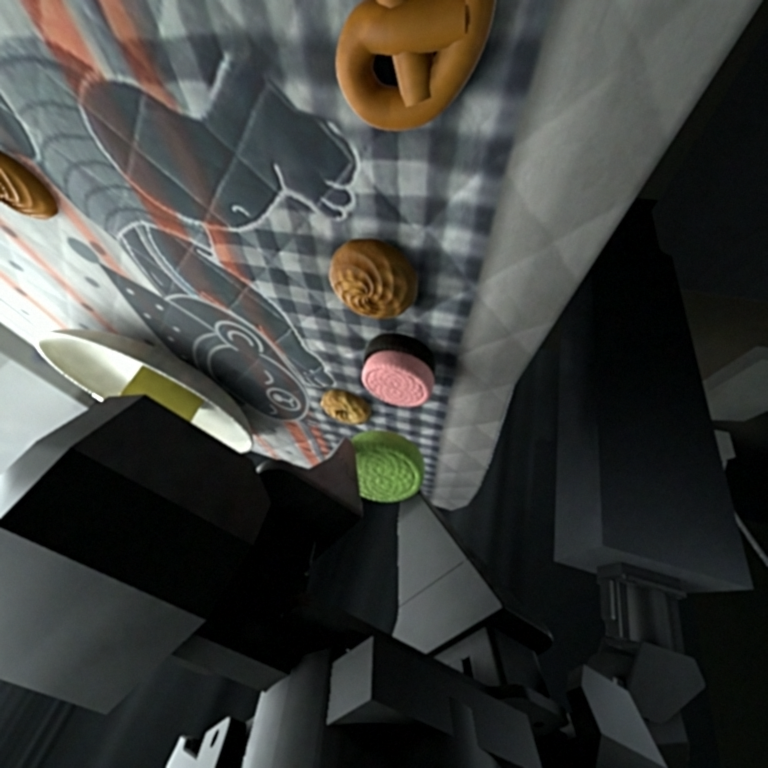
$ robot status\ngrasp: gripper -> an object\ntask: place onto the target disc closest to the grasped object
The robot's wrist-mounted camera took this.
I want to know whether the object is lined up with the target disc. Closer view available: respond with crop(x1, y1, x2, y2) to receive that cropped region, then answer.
crop(300, 320, 500, 520)
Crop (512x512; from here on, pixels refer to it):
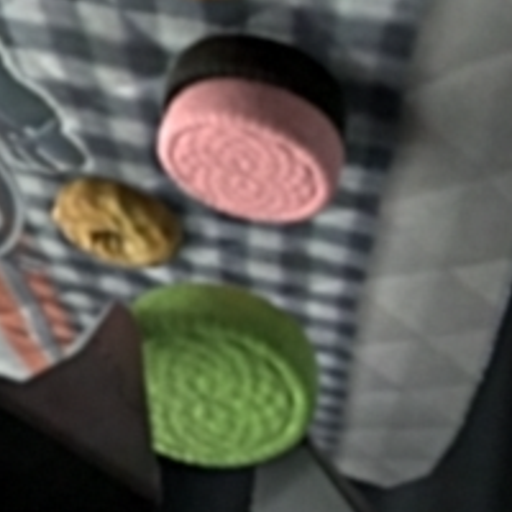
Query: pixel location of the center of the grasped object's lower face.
(213, 358)
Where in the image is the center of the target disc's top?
(243, 175)
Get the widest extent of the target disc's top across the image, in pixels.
179
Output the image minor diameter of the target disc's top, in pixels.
93
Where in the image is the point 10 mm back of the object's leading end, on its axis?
(205, 398)
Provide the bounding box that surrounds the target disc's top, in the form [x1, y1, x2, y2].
[158, 118, 331, 223]
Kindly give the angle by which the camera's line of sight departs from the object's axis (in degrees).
48
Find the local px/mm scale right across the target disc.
4.7
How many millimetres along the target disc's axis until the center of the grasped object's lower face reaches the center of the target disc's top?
38 mm
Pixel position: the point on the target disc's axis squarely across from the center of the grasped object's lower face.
(188, 338)
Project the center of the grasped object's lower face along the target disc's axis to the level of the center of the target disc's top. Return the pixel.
(264, 197)
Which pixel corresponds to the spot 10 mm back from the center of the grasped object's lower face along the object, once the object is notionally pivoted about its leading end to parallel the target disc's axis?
(198, 407)
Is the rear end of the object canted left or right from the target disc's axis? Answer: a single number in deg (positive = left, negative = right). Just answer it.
-4
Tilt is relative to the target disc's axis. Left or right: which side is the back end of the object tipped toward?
Right
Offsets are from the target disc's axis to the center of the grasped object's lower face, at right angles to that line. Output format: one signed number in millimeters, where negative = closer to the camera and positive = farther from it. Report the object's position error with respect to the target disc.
6
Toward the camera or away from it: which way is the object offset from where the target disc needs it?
Away
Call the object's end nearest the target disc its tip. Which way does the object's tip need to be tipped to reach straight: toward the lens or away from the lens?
Toward the lens, by 23°.
